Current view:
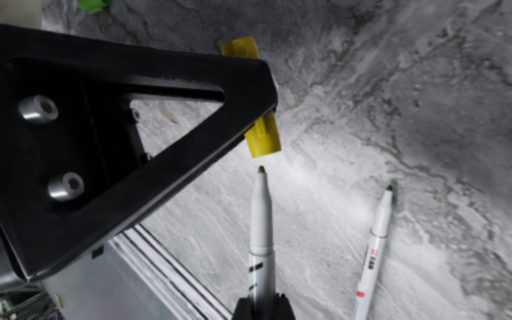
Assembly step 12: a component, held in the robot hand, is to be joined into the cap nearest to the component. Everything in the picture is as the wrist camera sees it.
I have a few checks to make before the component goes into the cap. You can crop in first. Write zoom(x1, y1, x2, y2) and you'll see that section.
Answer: zoom(220, 130, 340, 250)
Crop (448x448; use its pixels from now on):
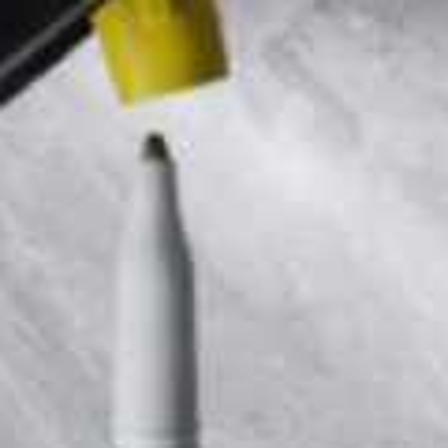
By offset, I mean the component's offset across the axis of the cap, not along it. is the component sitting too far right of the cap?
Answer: no
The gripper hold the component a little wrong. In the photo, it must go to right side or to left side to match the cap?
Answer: Right side
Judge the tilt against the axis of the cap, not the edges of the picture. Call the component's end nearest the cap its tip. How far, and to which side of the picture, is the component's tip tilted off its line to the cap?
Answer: 15° to the right
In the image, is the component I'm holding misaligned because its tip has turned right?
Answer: Yes
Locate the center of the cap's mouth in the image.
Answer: (175, 91)
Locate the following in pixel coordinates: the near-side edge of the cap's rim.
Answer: (177, 92)
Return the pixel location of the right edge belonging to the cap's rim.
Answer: (224, 78)
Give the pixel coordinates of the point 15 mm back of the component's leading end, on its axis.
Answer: (155, 279)
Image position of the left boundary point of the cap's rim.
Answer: (127, 104)
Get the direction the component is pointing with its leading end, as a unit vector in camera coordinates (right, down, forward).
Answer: [0.00, -1.00, 0.03]
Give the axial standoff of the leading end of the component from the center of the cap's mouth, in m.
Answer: 0.0037
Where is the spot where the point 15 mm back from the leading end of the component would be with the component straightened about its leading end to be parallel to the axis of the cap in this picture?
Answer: (192, 272)
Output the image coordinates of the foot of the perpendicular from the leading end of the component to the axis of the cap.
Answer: (185, 128)
